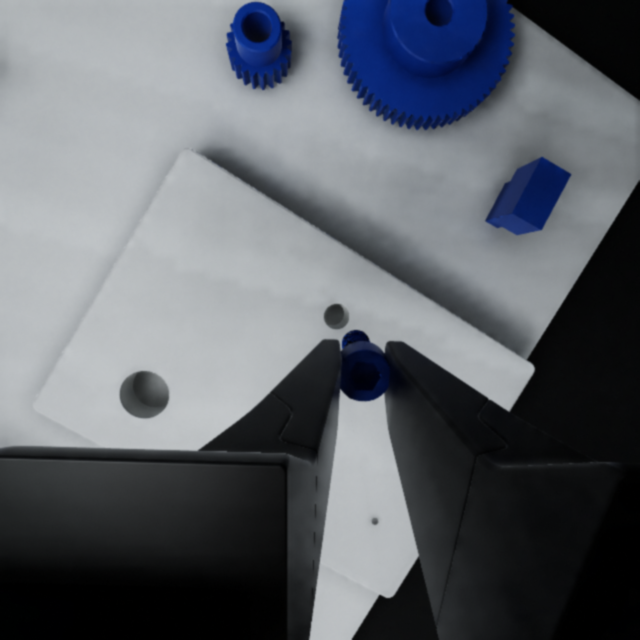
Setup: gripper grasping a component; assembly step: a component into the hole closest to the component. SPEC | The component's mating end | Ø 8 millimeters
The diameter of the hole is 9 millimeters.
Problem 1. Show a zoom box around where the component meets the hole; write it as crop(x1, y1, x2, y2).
crop(300, 280, 400, 380)
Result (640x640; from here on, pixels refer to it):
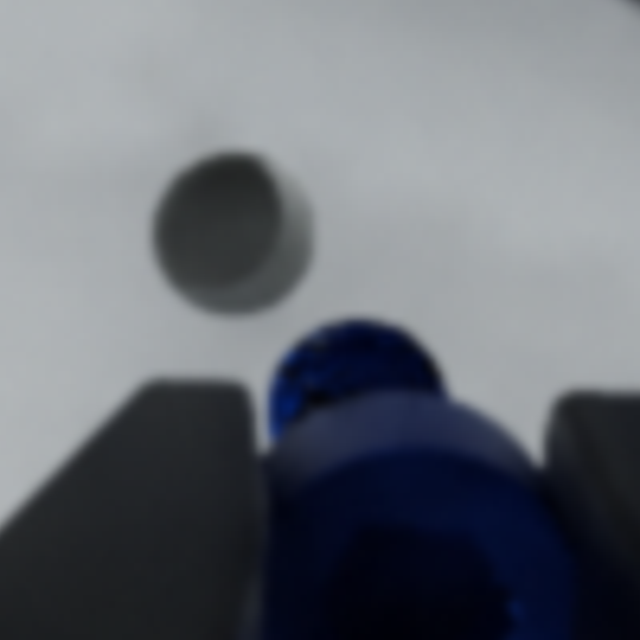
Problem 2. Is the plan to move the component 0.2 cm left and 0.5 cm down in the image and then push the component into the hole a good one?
No. That move goes the wrong way. Swing the component's tail end 5 deg right and 8 deg up in the image, pivoting on its leading end. Move the component 0.2 cm left and 0.5 cm up in the image. Then slide it straight in.
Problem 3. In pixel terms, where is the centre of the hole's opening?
(236, 233)
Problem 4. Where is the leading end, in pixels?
(355, 402)
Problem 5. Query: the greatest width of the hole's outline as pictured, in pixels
162
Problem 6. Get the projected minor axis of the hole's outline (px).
157
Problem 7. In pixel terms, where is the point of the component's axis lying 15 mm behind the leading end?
(382, 503)
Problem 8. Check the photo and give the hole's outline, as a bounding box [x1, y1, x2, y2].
[156, 153, 315, 313]
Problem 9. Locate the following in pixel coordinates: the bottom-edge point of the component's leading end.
(354, 488)
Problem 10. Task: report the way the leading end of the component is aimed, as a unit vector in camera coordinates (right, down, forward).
[0.01, -0.22, 0.98]
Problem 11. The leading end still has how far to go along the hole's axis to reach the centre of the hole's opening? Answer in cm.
Hard to tell when looking along the axis: probably 2 to 3.7 cm. A side view would help.
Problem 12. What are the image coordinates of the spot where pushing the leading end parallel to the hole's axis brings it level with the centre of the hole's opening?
(265, 327)
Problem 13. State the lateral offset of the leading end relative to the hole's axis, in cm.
0.6
